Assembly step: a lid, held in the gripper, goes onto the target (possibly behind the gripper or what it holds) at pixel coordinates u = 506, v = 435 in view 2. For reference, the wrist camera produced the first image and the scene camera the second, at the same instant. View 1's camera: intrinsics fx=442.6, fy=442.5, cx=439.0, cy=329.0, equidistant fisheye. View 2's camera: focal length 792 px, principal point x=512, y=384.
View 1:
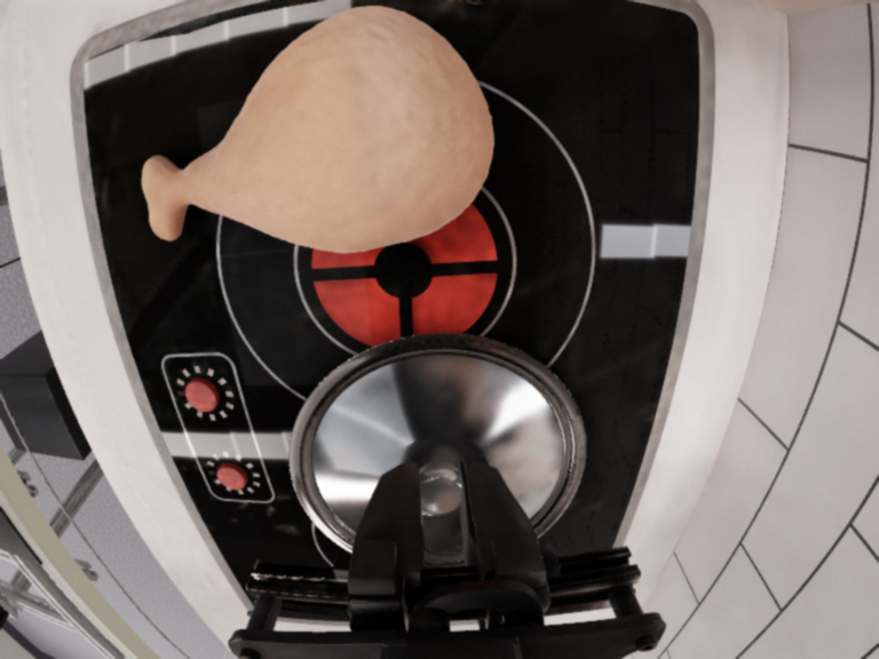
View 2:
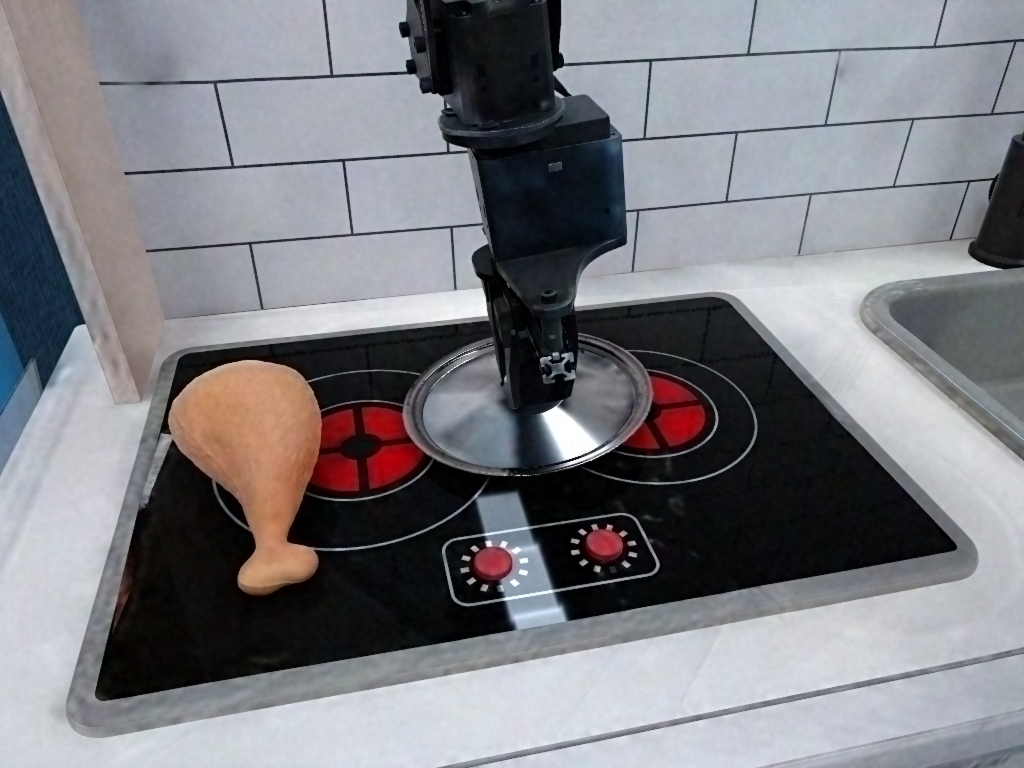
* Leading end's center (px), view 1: x=439, y=470
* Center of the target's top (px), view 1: x=398, y=435
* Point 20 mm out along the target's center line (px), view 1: x=396, y=476
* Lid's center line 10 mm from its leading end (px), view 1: x=441, y=489
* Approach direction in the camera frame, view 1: [-0.04, -0.42, 0.91]
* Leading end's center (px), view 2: x=527, y=401
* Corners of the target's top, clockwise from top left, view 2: x=178, y=353, x=723, y=294, x=963, y=551, x=88, y=707
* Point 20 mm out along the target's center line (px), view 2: x=505, y=393
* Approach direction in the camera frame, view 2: [0.00, 0.83, 0.56]
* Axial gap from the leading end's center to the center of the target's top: 5.9 mm
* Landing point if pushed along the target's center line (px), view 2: x=527, y=412
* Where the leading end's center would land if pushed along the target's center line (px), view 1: x=439, y=459

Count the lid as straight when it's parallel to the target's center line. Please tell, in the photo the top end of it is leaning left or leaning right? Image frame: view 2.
left

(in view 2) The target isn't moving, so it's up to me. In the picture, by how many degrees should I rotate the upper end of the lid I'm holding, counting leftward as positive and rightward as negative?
-6°

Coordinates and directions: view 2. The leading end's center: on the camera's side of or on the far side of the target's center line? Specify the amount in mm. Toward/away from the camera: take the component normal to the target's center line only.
Far side, 15.1 mm

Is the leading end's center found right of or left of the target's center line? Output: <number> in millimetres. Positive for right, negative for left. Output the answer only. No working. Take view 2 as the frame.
8.3

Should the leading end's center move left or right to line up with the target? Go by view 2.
Left

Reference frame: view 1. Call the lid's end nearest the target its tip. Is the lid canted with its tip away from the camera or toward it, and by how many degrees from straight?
Tip away from the camera, 6°

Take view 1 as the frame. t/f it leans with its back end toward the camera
true
